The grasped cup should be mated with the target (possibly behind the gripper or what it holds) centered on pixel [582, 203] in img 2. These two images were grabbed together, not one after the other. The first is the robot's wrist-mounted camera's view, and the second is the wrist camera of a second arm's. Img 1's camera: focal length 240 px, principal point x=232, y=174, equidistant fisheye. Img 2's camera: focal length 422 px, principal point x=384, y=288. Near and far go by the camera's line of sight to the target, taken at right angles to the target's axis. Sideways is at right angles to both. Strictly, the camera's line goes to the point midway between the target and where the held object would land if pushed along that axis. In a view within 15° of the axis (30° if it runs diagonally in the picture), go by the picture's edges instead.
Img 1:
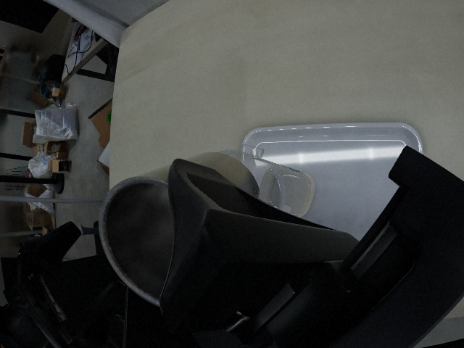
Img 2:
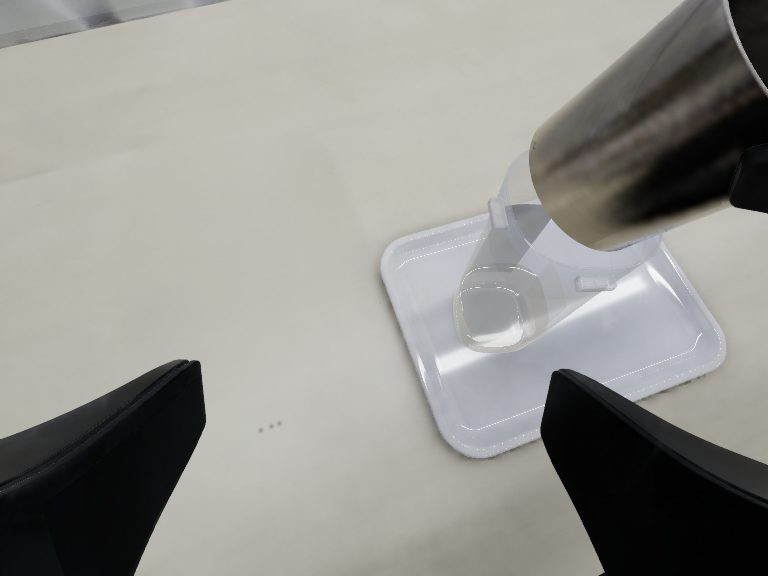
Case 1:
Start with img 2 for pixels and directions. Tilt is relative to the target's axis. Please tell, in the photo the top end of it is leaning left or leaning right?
right
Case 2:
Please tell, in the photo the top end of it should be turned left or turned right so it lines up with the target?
left
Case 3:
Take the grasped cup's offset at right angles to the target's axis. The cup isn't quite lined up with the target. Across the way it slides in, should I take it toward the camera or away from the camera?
away
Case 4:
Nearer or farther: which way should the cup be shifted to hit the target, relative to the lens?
Farther
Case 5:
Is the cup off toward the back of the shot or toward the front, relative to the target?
Toward the front
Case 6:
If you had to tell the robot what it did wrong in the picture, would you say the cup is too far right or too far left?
I'd say it's too far left.
